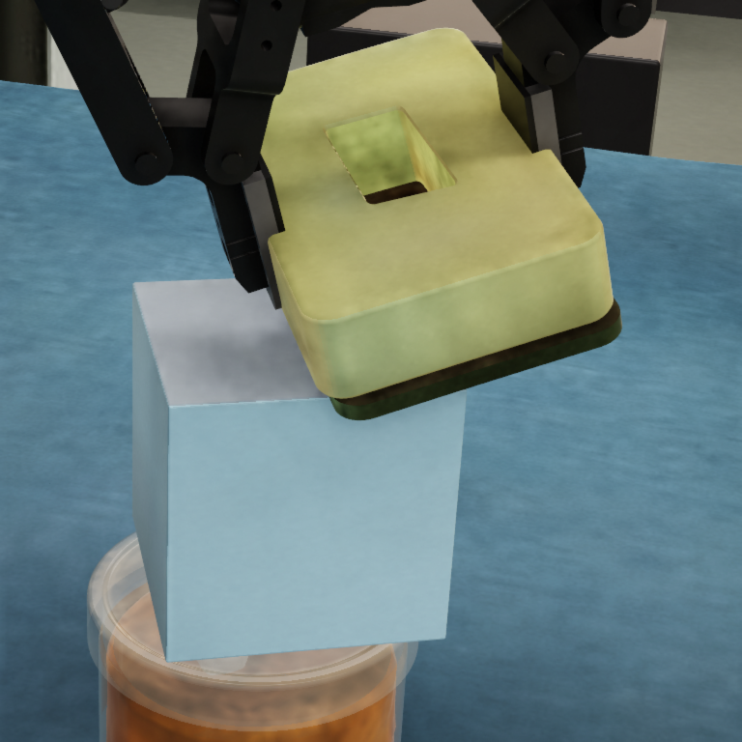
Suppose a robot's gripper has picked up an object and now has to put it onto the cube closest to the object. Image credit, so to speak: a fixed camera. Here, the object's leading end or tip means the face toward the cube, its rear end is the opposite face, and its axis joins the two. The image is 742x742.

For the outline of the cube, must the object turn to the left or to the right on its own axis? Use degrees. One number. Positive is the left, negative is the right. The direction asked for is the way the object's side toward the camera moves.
2

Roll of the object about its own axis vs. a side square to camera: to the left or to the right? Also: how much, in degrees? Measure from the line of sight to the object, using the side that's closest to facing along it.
Right, 10 deg

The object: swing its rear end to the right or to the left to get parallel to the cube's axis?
Right

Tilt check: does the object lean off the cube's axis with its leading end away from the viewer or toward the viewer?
Away

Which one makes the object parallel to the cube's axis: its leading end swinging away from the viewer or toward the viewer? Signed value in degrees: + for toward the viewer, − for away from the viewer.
13

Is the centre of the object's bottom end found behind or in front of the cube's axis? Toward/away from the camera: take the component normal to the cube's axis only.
Behind

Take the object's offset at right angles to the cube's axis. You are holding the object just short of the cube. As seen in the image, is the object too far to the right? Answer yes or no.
Yes

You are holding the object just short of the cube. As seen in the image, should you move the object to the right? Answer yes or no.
No
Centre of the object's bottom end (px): (418, 259)
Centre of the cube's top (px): (292, 332)
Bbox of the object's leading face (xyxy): [237, 116, 632, 434]
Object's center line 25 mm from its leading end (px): (401, 174)
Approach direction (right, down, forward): [-0.06, 0.90, 0.44]
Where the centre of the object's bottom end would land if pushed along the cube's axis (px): (413, 325)
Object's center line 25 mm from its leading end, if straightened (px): (425, 162)
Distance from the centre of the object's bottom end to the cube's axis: 31 mm
